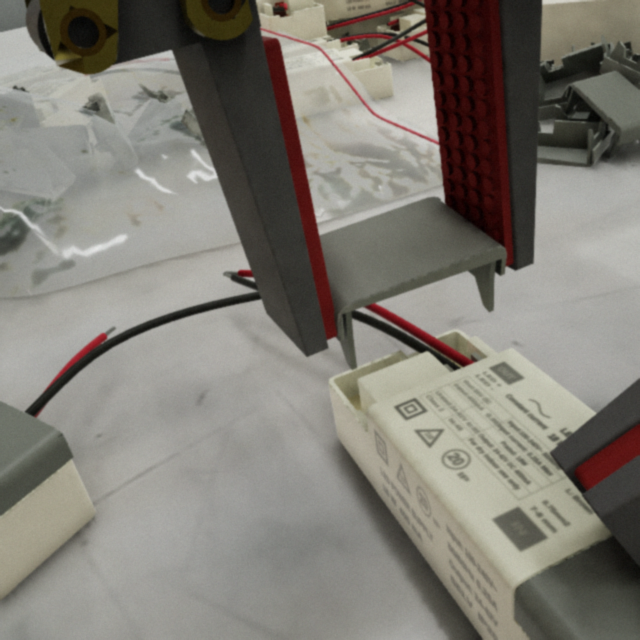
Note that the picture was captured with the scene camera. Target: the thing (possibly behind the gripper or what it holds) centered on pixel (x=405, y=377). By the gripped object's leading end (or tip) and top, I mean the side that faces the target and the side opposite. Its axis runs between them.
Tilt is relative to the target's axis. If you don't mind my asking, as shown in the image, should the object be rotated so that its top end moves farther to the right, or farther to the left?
Its top end should move 4° farther to the left.
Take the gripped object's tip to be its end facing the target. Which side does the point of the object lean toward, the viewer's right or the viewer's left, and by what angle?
The viewer's left, 4°
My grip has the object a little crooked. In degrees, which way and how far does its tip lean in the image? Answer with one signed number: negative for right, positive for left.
4°
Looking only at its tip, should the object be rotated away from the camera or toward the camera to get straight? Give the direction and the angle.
Toward the camera, 7°
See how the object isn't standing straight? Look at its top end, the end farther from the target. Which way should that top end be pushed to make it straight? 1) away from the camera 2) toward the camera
1
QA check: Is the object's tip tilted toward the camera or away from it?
The tip is tilted 7° away from the camera.
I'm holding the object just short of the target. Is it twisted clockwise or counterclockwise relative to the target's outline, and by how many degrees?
Counterclockwise, 2 degrees.
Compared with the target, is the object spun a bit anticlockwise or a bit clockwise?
anticlockwise
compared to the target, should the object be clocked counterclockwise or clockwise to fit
clockwise
